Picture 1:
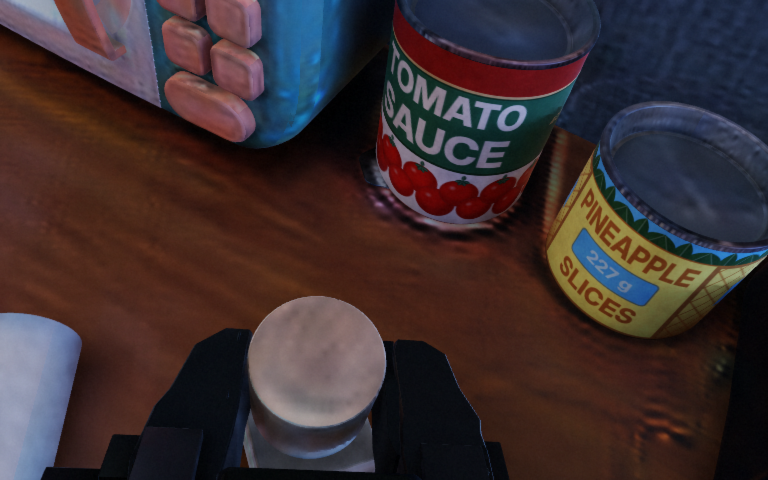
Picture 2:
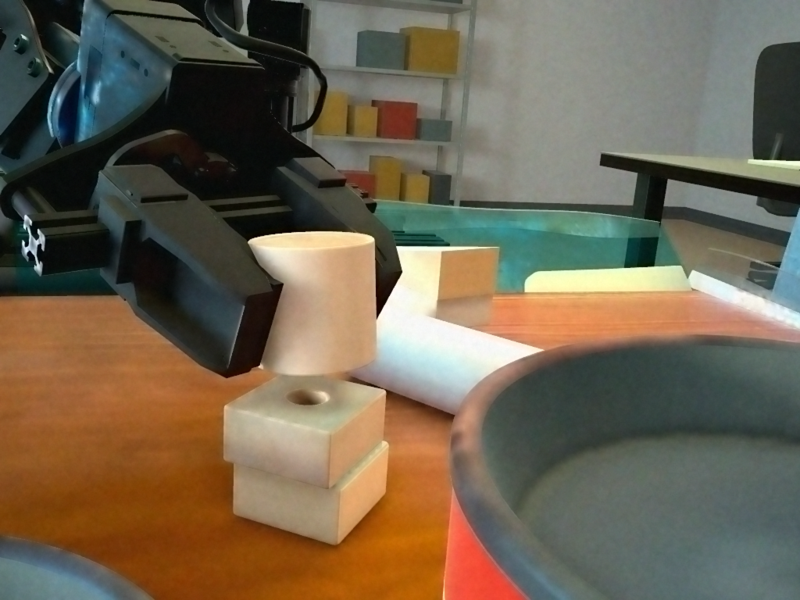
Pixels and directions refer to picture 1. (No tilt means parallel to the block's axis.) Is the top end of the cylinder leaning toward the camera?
Yes
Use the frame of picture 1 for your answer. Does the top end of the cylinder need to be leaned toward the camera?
No
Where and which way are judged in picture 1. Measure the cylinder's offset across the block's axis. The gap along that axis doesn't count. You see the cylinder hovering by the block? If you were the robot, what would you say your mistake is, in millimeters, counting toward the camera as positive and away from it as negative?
-2 mm
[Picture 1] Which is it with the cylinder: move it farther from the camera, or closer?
Move it closer to the camera, 2 mm.
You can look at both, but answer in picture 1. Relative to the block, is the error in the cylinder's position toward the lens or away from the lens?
Away from the lens
